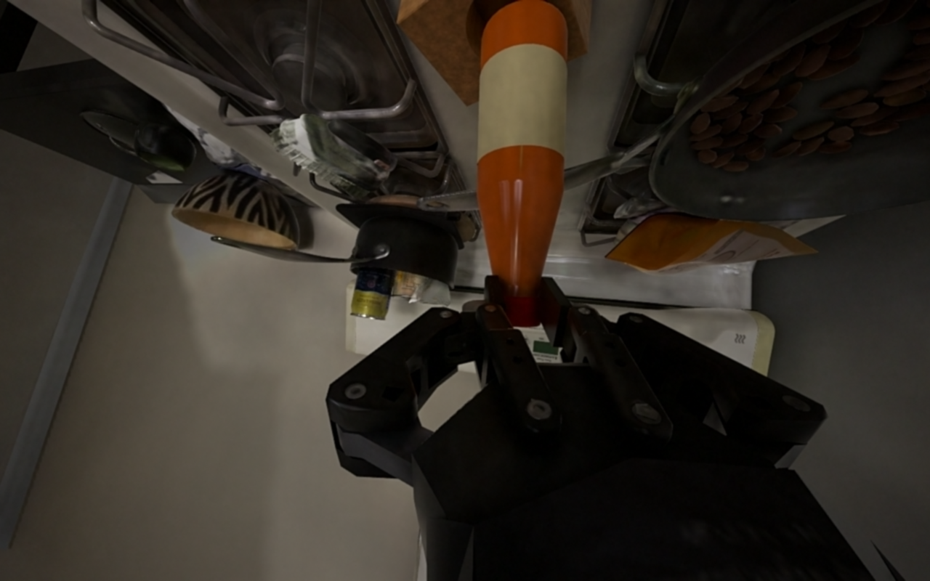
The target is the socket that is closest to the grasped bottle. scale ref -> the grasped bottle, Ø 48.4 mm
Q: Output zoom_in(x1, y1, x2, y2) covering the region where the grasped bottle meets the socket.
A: zoom_in(340, 10, 780, 450)
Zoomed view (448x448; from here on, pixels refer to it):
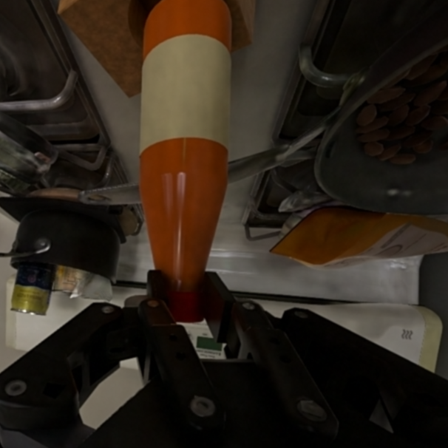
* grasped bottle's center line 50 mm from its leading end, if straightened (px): (177, 104)
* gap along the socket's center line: 4.0 mm
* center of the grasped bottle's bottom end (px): (186, 26)
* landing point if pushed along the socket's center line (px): (187, 20)

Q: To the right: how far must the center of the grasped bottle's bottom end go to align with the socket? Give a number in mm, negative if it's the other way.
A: -9.1

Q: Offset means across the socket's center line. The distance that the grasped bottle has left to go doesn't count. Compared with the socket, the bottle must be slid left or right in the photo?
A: Left

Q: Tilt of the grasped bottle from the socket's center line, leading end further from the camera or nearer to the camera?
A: nearer

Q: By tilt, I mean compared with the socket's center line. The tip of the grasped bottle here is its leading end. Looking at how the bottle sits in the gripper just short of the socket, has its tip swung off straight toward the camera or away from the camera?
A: Its tip has swung 9° toward the camera.
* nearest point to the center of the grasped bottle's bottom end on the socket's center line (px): (170, 27)
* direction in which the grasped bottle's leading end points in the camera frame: [0.03, -1.00, 0.02]

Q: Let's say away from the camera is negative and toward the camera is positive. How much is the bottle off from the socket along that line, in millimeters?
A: +1.1 mm

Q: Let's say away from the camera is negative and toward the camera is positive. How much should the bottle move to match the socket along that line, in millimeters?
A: -1.1 mm

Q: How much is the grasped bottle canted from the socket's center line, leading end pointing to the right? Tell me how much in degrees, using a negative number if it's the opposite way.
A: -6

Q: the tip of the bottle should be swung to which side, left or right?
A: right
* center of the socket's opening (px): (171, 21)
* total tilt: 10 deg
